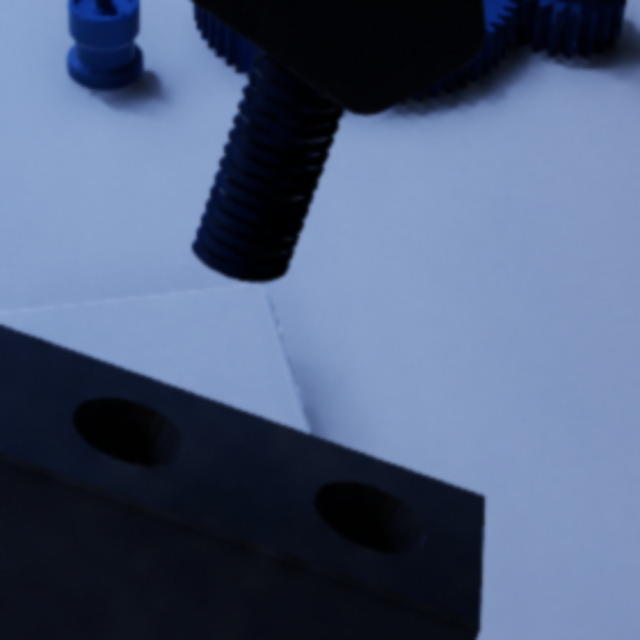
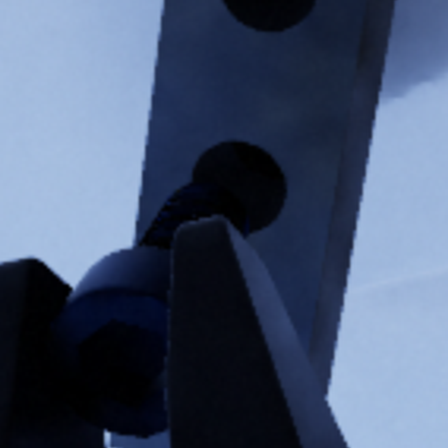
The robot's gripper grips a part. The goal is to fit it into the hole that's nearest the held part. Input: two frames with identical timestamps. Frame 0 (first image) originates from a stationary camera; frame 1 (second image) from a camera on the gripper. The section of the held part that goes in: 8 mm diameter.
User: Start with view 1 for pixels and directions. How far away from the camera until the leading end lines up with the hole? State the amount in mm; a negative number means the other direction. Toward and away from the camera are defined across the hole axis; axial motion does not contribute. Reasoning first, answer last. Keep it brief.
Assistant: View 1: leading end at [239, 258], hole at [129, 430]
View 2: leading end at [206, 221], hole at [238, 187]
Let g be the gap along the axis, d the offset away from view 1's camera, and s the offset to the right in view 1
s ≈ 4.1 mm
In view 1 it looks 16.1 mm out along the axis: 0.86 g + 0.51 d - 0.01 s = 16.1
In view 2 it looks -0.6 mm across the axis (right is positive): -0.9 d - 0.43 s = -0.6
Solving: g = 19.5 mm, d = -1.3 mm
=> +1.3
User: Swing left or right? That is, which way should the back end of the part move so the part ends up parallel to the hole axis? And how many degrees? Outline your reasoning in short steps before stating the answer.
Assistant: Leading end at [239, 258]
10 mm back along its center line: [276, 150]
If it were straight, that would be at [277, 149]
The difference has a component of 1.0 px left
At about 12.68 px/mm, that's 1.0 / 12.68 = 0.1 mm
Its back end leans asin(0.1 / 10) = 1° that way, so its leading end points right
=> Right, 1 degree
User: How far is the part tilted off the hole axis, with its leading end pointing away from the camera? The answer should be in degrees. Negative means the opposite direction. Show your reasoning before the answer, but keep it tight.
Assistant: Leading end at [239, 258]
10 mm back along its center line: [276, 150]
If it were straight, that would be at [277, 149]
The difference has a component of 2.0 px toward the camera
At about 4.48 px/mm, that's 2.0 / 4.48 = 0.4 mm
Its back end leans asin(0.4 / 10) = 2° that way, so its leading end points away from the camera
=> +2
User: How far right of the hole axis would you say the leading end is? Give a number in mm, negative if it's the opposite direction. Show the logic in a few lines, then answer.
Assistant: Leading end at [239, 258], hole at [129, 430]
Gap along the axis ≈ 19.4 mm
Pushed straight in, it lands at [171, 453]
Its miss has a component of 47.4 px right
Scale that way ≈ 11.63 px/mm
Offset = 47.4 / 11.63 = 4.1 mm
=> +4.1
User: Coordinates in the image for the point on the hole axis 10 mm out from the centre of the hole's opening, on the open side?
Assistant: [162, 333]
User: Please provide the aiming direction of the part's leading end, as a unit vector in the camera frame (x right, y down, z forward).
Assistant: [-0.28, 0.85, 0.45]
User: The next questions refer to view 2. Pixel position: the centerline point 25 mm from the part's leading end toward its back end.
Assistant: [136, 344]
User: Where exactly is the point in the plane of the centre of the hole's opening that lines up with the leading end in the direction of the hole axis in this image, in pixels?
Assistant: [254, 152]
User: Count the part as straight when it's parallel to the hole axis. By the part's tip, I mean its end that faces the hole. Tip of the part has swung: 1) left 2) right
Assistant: 1
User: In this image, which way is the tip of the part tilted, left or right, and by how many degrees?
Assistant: Left, 3 degrees
